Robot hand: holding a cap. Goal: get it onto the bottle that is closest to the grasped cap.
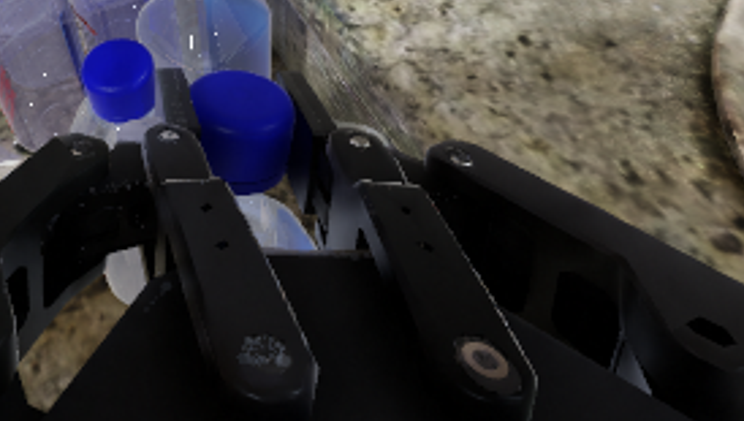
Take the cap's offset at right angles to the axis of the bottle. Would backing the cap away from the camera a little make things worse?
Yes

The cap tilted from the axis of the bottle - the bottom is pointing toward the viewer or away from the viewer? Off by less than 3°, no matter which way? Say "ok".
Toward

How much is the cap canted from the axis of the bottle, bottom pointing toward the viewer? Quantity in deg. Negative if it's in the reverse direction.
+18

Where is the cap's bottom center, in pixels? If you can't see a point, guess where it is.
(232, 156)

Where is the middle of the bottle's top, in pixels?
(234, 216)

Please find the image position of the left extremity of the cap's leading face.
(179, 152)

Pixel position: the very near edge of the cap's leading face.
(238, 196)

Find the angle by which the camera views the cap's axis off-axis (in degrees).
50°

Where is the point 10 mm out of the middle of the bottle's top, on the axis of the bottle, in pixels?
(233, 200)

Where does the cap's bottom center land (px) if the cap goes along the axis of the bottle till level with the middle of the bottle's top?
(235, 206)

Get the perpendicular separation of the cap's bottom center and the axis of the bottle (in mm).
3.3 mm
